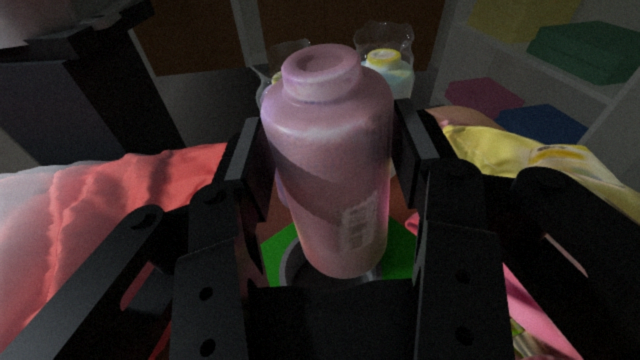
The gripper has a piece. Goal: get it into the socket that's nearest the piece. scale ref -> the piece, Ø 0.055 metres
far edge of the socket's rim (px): (331, 229)
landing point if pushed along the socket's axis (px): (343, 242)
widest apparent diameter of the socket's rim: 91 px
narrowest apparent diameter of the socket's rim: 86 px
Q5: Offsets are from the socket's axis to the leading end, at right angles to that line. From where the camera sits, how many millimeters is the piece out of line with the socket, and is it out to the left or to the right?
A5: 8.6 mm, to the right
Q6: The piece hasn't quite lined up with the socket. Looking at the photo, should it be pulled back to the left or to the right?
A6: It should be pulled back to the left.
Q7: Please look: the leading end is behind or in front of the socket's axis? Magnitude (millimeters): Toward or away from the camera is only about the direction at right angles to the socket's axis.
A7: behind, 17.9 mm
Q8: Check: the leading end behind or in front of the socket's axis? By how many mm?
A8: behind, 17.9 mm
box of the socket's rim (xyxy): [285, 229, 375, 316]
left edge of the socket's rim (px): (285, 266)
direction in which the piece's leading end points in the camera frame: [0.13, 0.66, 0.74]
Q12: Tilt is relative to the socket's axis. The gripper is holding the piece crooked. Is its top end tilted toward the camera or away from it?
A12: toward
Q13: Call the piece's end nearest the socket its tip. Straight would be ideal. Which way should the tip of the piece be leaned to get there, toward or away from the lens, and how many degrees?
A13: Toward the lens, 4°
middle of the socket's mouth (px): (330, 267)
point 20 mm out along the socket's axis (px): (329, 251)
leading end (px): (343, 239)
